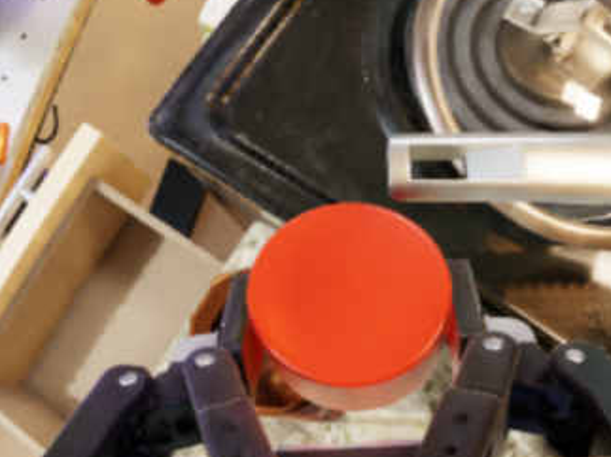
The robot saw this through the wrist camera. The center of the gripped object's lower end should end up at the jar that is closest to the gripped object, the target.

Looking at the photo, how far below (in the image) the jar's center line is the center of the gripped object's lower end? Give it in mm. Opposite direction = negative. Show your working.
Leading end at [354, 325], jar at [260, 341]
Gap along the axis ≈ 13.1 mm
Pushed straight on, it lands at [355, 328]
Its miss has a component of 13.1 px toward the top of the picture
Scale that way ≈ 3.11 px/mm
Offset = 13.1 / 3.11 = 4.2 mm
=> -4.2

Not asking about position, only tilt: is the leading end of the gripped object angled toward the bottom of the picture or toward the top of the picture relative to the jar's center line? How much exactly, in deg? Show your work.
Leading end at [354, 325]
20 mm back along its center line: [350, 301]
If it were straight, that would be at [353, 321]
The difference has a component of 20.2 px toward the top of the picture
At about 3.64 px/mm, that's 20.2 / 3.64 = 5.5 mm
Its back end leans asin(5.5 / 20) = 16° that way, so its leading end points toward the bottom of the picture
=> 16° down

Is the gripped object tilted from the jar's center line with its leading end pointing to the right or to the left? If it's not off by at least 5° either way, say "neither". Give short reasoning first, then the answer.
Leading end at [354, 325]
20 mm back along its center line: [350, 301]
If it were straight, that would be at [353, 321]
The difference has a component of 2.8 px to the left
At about 3.66 px/mm, that's 2.8 / 3.66 = 0.8 mm
Its back end leans asin(0.8 / 20) = 2° that way, so its leading end points to the right
=> neither

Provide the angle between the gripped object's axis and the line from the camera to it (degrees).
20

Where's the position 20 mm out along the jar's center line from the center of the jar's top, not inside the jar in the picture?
[250, 339]

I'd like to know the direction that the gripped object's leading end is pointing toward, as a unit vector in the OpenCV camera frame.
[0.11, 0.37, 0.92]

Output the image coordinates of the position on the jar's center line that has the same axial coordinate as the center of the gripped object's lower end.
[253, 340]
